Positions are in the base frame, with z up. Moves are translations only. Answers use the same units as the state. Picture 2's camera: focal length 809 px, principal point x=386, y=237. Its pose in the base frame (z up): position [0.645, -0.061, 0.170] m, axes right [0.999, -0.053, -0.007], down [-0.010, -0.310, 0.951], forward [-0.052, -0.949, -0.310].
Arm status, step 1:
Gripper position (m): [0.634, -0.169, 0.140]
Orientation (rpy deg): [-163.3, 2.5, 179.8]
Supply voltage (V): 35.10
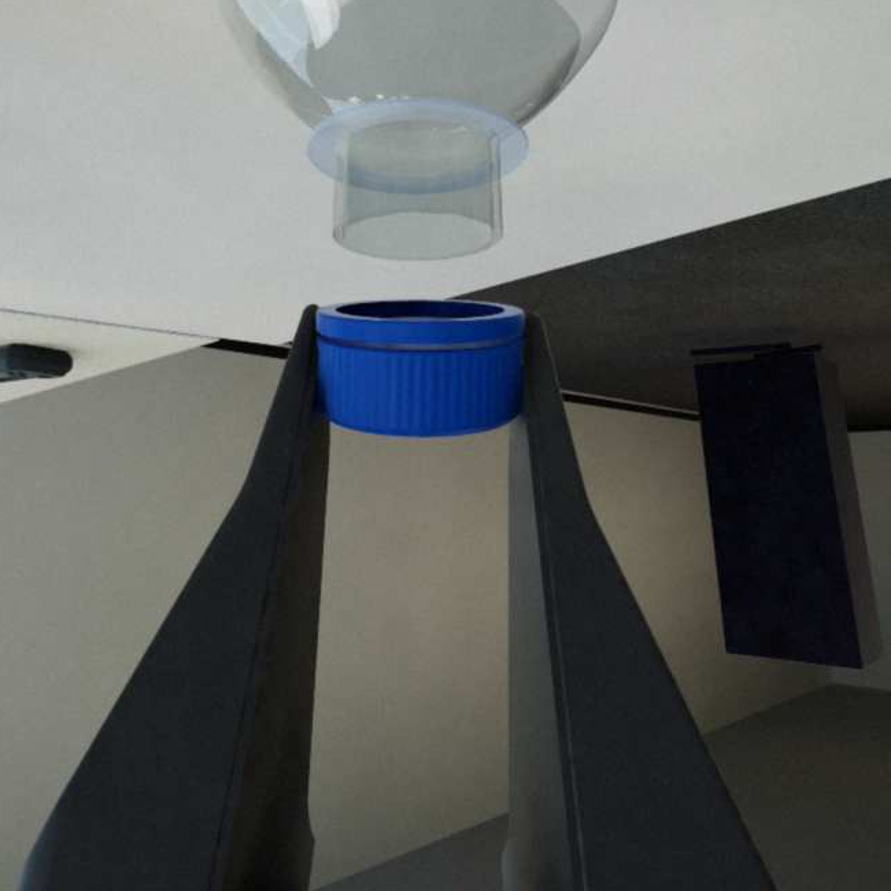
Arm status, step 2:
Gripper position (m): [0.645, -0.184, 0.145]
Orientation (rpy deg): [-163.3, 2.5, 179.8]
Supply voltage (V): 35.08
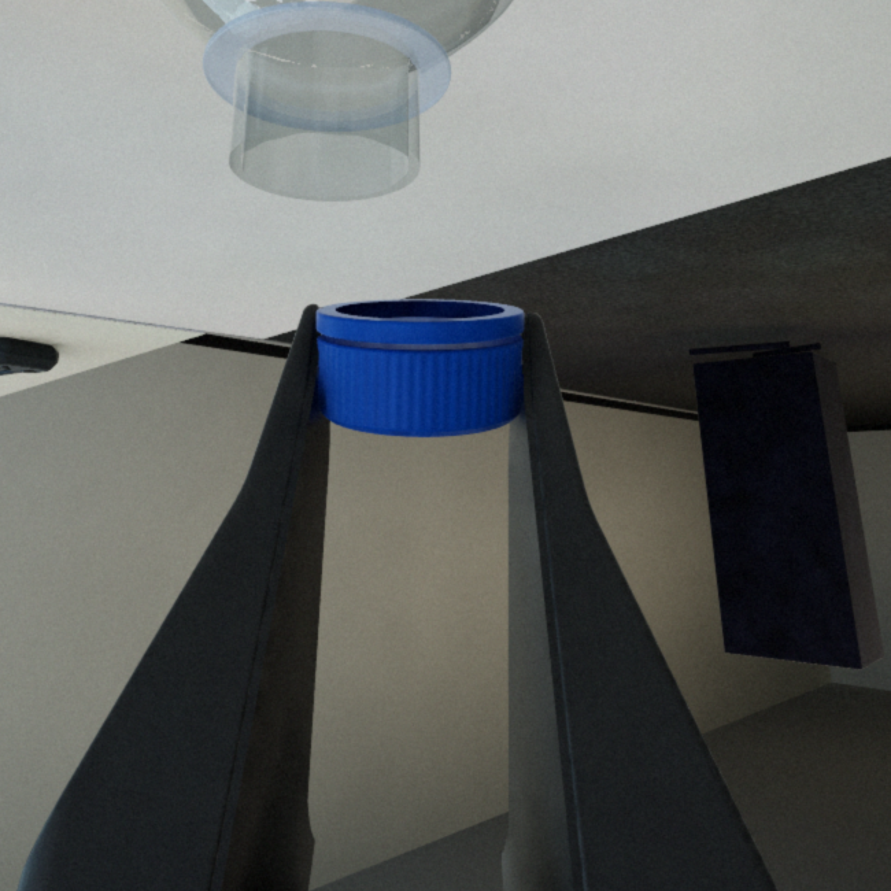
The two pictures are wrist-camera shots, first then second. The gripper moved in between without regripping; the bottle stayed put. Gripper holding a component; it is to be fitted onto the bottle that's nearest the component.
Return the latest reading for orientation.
[-163.3, 2.5, 179.8]

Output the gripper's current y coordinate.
-0.184
